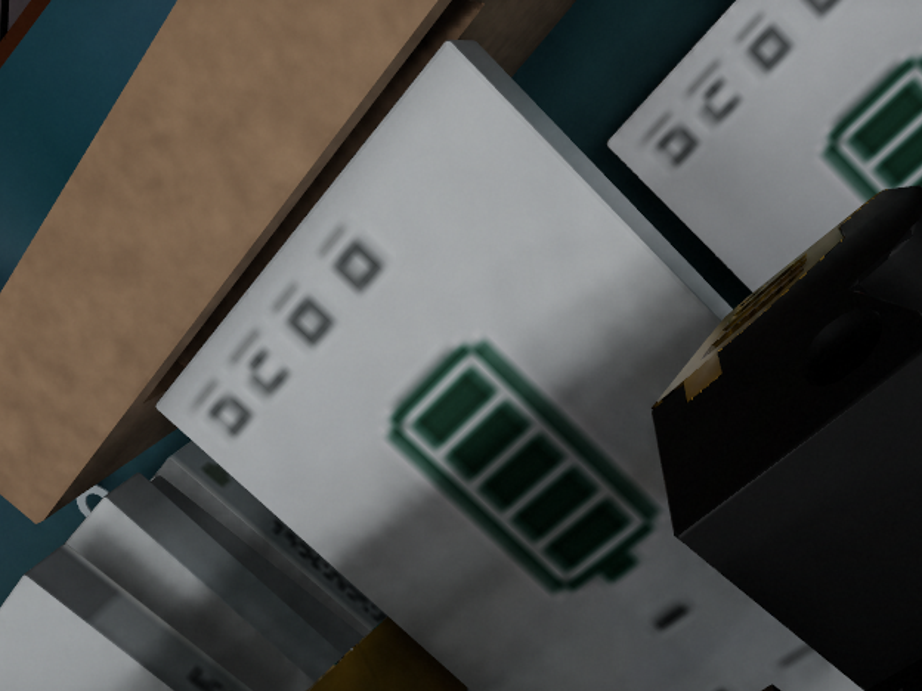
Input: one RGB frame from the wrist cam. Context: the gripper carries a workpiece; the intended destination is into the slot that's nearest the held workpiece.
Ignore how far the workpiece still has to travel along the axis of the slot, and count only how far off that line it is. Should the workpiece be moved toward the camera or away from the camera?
toward the camera
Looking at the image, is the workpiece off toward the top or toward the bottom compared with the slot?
It's off toward the bottom of the image.
